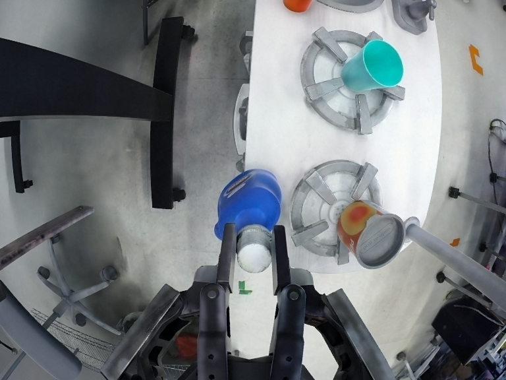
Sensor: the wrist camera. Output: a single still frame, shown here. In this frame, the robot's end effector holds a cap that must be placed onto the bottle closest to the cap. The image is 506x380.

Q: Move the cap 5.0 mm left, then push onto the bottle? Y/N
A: No. Swing the cap's tail end 4° to the far side, pivoting on its leading end. Then make that move, and guide it straight on.
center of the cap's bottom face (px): (254, 241)
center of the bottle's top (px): (246, 229)
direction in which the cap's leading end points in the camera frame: [0.00, -0.18, 0.98]
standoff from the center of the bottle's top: 20.5 mm
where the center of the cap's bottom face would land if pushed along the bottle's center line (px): (253, 229)
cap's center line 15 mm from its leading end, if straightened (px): (254, 253)
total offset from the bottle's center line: 5.0 mm
